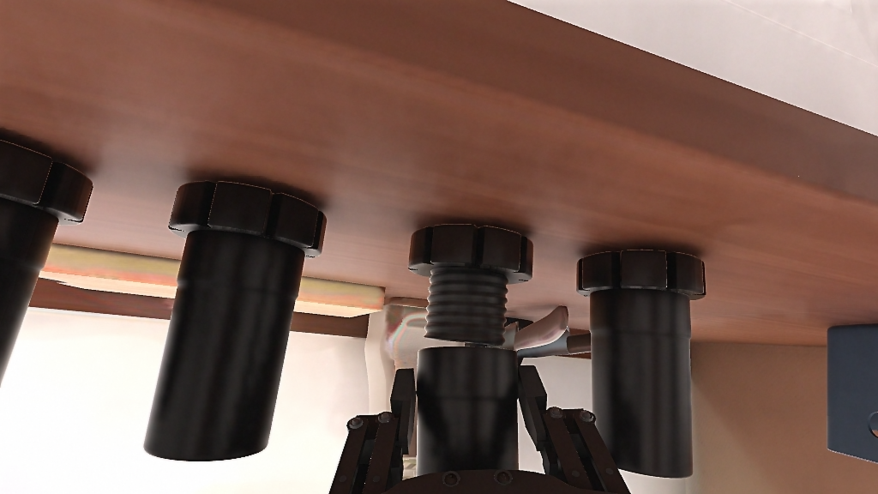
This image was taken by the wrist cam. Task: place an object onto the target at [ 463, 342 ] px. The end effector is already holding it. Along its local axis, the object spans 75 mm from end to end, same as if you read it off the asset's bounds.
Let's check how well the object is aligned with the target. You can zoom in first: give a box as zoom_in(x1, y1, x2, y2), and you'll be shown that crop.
zoom_in(370, 304, 560, 494)
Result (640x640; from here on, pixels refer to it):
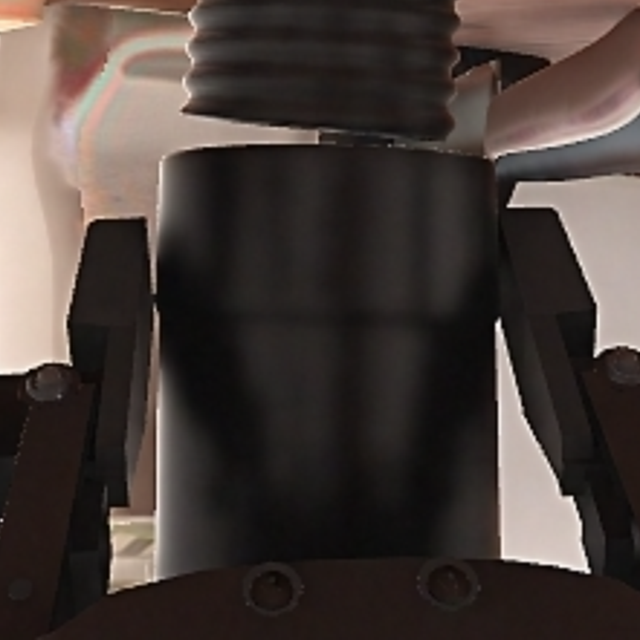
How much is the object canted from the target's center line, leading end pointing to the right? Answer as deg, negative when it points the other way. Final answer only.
-4.4
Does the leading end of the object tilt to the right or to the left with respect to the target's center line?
left
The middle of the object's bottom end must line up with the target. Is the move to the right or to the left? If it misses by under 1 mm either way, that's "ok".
left
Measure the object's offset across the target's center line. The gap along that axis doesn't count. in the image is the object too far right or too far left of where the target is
too far right
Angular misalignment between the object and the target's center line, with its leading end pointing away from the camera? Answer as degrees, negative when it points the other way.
5.9
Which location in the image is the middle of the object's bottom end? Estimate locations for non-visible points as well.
[326, 160]
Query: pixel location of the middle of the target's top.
[313, 129]
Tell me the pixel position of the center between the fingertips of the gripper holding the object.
[324, 275]
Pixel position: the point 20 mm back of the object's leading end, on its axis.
[326, 323]
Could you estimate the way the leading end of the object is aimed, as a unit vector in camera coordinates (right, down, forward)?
[0.02, -0.94, 0.33]
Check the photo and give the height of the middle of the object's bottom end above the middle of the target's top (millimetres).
4
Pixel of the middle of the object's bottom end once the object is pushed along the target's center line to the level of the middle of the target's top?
[328, 131]
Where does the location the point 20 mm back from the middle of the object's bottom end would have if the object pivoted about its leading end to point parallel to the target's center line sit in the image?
[314, 321]
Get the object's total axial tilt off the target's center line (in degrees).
7.4
